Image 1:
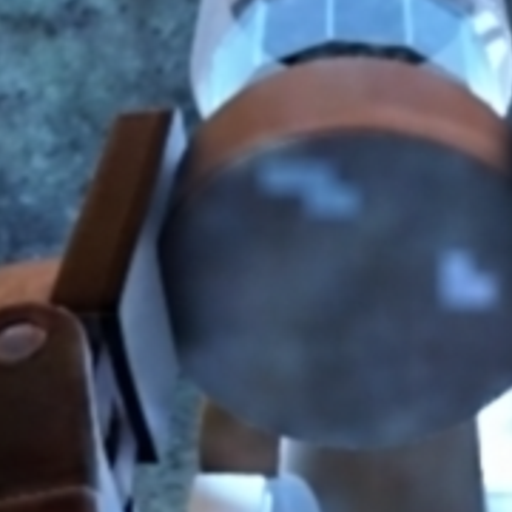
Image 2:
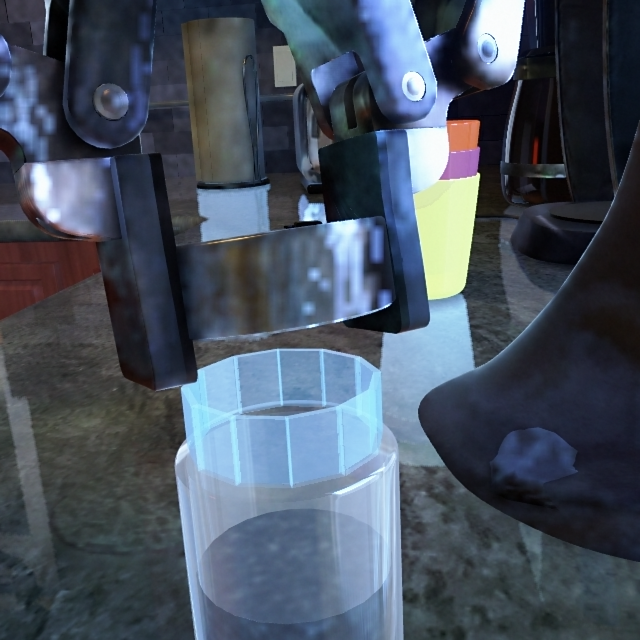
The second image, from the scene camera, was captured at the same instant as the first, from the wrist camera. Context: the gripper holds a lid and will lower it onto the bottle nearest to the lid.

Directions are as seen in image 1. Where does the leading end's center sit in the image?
(355, 222)

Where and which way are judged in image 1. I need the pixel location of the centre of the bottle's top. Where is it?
(353, 152)

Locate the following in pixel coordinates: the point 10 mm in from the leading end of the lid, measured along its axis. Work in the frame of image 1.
(355, 275)

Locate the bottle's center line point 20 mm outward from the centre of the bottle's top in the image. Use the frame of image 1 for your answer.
(354, 274)

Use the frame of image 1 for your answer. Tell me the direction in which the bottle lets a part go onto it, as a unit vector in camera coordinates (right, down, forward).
[0.02, -0.57, 0.82]

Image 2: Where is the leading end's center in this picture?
(278, 317)

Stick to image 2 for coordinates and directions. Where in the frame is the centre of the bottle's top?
(281, 379)

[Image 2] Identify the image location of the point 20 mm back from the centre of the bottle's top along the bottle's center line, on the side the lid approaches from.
(274, 274)

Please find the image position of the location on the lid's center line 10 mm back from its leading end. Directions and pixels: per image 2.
(270, 263)

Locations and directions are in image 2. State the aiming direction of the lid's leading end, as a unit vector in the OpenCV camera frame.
[0.15, 0.98, 0.12]

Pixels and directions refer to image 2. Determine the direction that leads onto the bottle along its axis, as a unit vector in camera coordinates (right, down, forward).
[0.05, 0.96, 0.28]

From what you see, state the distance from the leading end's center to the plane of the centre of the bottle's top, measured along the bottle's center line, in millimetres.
12

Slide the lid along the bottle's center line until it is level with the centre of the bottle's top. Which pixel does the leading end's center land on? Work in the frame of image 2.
(283, 379)

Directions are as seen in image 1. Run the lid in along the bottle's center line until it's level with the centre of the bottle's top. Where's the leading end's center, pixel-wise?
(355, 153)

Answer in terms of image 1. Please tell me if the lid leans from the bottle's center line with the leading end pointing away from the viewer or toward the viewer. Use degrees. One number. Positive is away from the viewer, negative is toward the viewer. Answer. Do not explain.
10

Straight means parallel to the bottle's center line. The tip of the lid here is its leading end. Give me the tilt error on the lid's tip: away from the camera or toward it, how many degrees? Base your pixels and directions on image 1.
Away from the camera, 10°

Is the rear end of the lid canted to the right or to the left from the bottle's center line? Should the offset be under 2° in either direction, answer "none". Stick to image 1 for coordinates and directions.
none

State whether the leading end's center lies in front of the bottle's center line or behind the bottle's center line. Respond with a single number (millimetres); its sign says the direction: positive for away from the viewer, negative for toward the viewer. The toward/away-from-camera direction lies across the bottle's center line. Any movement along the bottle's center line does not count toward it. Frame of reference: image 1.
0
